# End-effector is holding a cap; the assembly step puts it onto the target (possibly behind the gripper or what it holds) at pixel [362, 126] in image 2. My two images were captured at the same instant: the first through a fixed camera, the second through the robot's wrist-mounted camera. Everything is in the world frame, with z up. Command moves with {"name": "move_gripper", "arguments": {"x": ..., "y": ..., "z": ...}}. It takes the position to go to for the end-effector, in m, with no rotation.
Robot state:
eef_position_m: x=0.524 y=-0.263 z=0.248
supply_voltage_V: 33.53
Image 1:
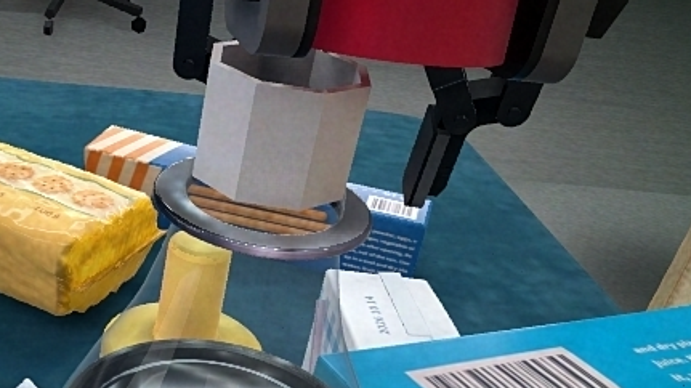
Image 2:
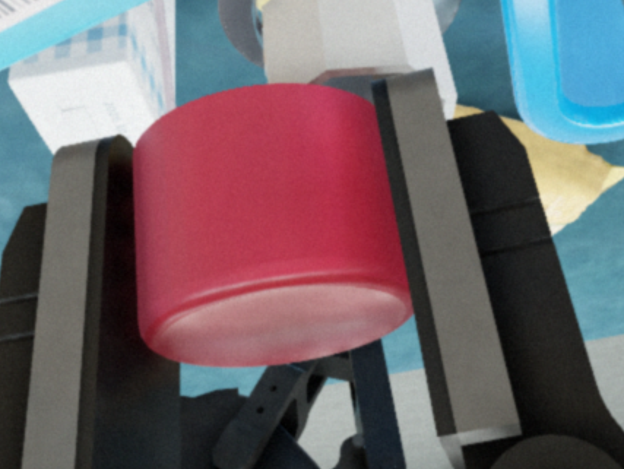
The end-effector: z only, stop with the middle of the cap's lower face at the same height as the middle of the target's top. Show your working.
Now at x=0.524 y=-0.263 z=0.248
Move by x=0.000 y=0.000 z=-0.005
x: 0.524 + 0.000 = 0.524
y: -0.263 + 0.000 = -0.263
z: 0.248 - 0.005 = 0.243
=> {"name": "move_gripper", "arguments": {"x": 0.524, "y": -0.263, "z": 0.243}}

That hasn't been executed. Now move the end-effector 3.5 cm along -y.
{"name": "move_gripper", "arguments": {"x": 0.524, "y": -0.298, "z": 0.248}}
